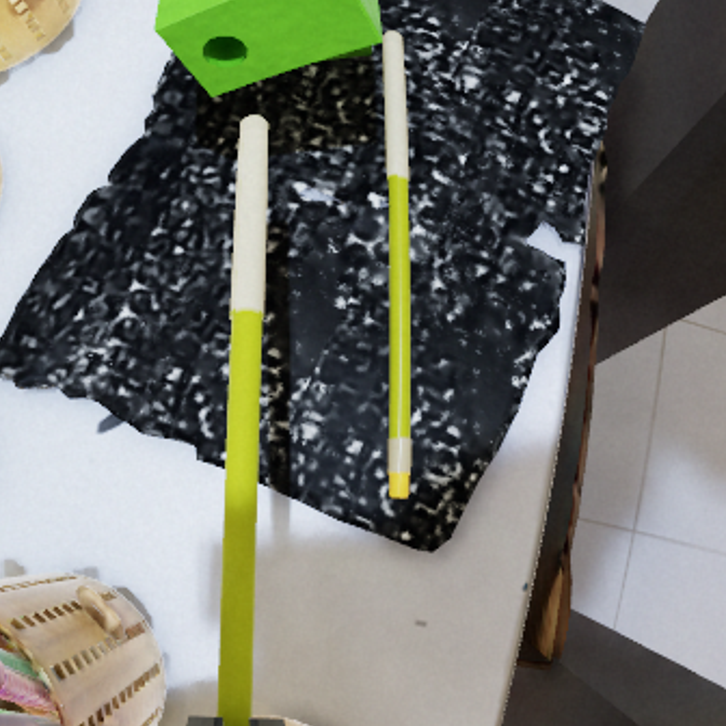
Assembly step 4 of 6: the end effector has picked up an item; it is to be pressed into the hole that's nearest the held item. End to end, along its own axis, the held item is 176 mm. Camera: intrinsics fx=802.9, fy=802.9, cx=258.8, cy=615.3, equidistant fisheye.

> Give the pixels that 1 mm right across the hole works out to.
3.6
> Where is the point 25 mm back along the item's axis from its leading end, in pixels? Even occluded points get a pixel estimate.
(251, 189)
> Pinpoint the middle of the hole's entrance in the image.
(224, 52)
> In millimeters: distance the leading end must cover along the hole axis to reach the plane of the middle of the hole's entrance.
29.6 mm
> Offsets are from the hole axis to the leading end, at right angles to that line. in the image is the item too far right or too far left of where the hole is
too far right
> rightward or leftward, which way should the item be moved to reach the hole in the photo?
leftward
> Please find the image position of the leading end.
(254, 121)
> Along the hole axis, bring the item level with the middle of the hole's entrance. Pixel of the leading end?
(256, 52)
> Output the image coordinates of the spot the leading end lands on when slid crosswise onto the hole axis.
(219, 120)
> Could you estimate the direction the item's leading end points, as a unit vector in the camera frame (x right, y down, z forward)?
[0.02, -0.98, 0.18]
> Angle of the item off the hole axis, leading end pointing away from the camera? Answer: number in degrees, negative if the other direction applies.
+1
